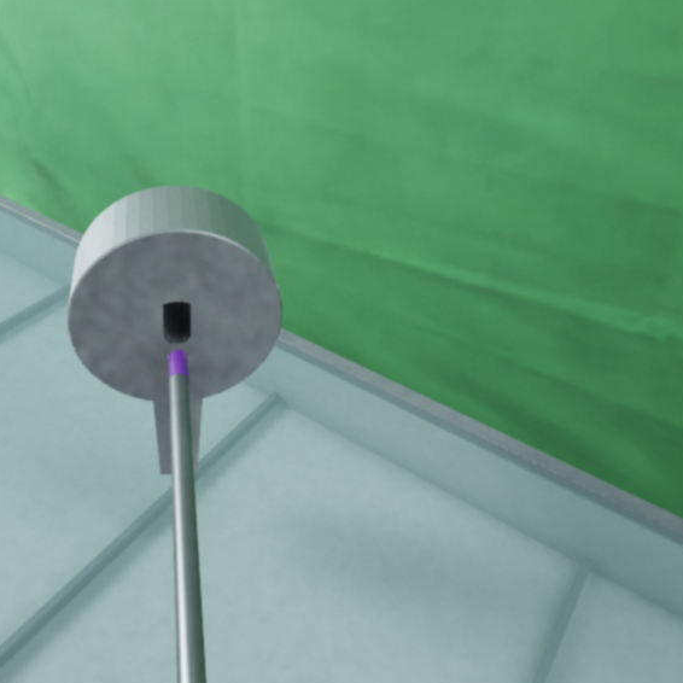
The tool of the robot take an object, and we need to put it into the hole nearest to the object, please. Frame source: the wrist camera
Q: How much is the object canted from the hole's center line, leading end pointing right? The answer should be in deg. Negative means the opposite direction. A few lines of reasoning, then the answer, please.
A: Leading end at x=179, y=364
50 mm back along its center line: x=185, y=513
If it were straight, that would be at x=188, y=512
The difference has a component of 2.5 px left
At about 4.51 px/mm, that's 2.5 / 4.51 = 0.6 mm
Its tail end leans asin(0.6 / 50) = 1° that way, so its leading end points right
Answer: 1
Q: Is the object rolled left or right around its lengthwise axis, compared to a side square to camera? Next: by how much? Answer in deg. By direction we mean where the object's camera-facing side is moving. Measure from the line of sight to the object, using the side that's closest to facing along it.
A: left, 4 deg
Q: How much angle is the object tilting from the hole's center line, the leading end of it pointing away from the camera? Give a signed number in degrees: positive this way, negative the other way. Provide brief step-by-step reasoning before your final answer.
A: Leading end at x=179, y=364
50 mm back along its center line: x=185, y=513
If it were straight, that would be at x=188, y=512
The difference has a component of 1.2 px away from the camera
At about 3.05 px/mm, that's 1.2 / 3.05 = 0.4 mm
Its tail end leans asin(0.4 / 50) = 0° that way
Answer: 0
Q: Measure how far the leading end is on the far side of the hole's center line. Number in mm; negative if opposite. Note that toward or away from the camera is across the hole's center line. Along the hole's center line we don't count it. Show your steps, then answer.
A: Leading end at x=179, y=364, hole at x=177, y=322
Gap along the axis ≈ 12.2 mm
Pushed straight in, it lands at x=177, y=337
Its miss has a component of 14.8 px away from the camera
Scale that way ≈ 2.73 px/mm
Offset = 14.8 / 2.73 = 5.4 mm
Answer: 5.4
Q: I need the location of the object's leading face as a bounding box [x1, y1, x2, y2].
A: [168, 347, 189, 381]
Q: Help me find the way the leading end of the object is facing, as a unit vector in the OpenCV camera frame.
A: [-0.11, -0.49, 0.86]
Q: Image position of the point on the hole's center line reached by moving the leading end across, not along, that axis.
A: x=178, y=349
